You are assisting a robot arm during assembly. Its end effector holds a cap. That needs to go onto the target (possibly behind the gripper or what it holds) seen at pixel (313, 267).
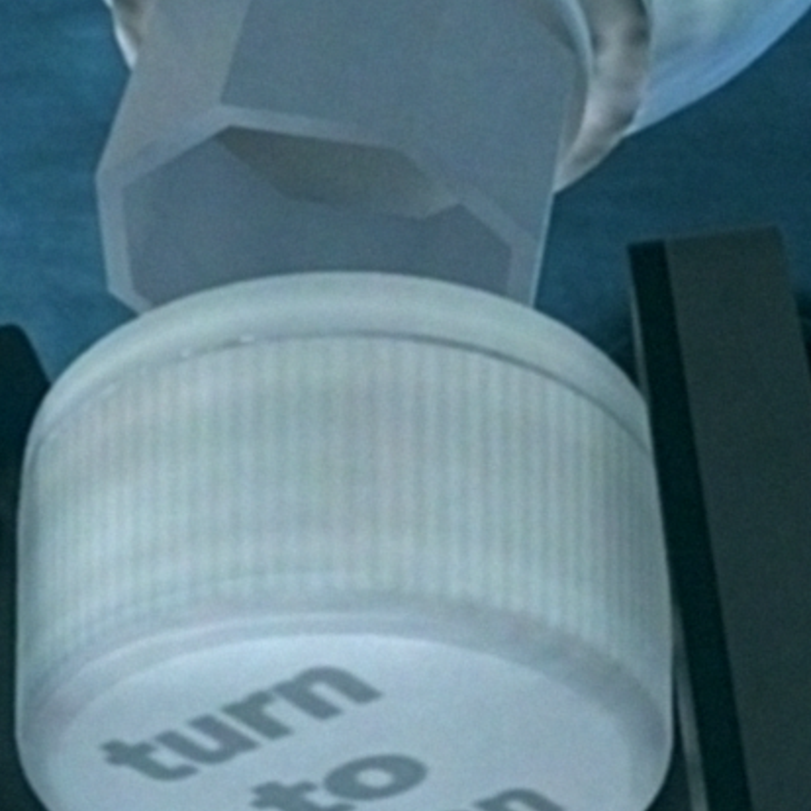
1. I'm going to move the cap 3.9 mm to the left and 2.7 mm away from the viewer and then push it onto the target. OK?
Not yet. Swing the cap's tail end 11 degrees to the left and 5 degrees away from the viewer, pivoting on its leading end. Then make that move, and guide it straight on.
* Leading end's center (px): (338, 480)
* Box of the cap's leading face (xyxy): [25, 268, 661, 647]
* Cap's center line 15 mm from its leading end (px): (338, 748)
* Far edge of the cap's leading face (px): (297, 646)
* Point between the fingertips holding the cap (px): (340, 492)
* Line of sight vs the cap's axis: 53 degrees
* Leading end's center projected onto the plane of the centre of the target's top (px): (392, 254)
